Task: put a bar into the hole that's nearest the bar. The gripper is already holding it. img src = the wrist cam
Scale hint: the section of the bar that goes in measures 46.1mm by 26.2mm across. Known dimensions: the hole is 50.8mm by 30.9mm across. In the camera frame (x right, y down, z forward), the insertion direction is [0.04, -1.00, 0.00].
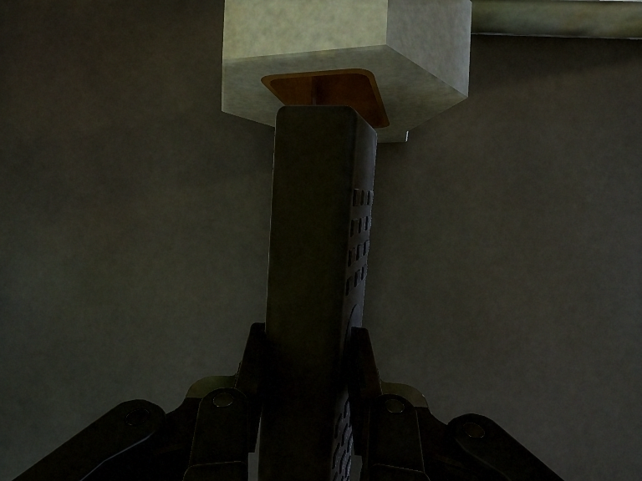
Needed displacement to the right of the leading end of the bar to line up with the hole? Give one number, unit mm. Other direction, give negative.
0.2
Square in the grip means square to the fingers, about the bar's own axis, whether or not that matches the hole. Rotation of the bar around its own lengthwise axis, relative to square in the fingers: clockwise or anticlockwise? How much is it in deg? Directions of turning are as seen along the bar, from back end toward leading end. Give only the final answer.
19° anticlockwise
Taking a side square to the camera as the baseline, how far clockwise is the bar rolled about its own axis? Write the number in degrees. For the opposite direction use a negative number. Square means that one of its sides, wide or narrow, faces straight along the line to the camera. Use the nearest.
-16
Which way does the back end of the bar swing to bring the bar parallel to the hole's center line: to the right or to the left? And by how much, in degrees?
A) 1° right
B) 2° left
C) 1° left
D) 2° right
D
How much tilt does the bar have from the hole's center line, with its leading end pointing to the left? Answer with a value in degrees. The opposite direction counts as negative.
-2
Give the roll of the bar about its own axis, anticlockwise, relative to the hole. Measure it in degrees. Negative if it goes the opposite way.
1
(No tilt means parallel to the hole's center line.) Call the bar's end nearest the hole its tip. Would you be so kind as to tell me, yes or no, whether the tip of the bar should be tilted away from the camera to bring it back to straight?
Yes
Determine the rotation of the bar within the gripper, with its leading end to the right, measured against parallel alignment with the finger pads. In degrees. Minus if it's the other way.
0
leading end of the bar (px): [332, 117]
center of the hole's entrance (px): [334, 106]
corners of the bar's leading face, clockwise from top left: [276, 102], [353, 102], [376, 128], [318, 127]
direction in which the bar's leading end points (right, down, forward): [0.07, -0.99, -0.13]
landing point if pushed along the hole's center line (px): [333, 105]
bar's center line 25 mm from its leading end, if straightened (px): [329, 187]
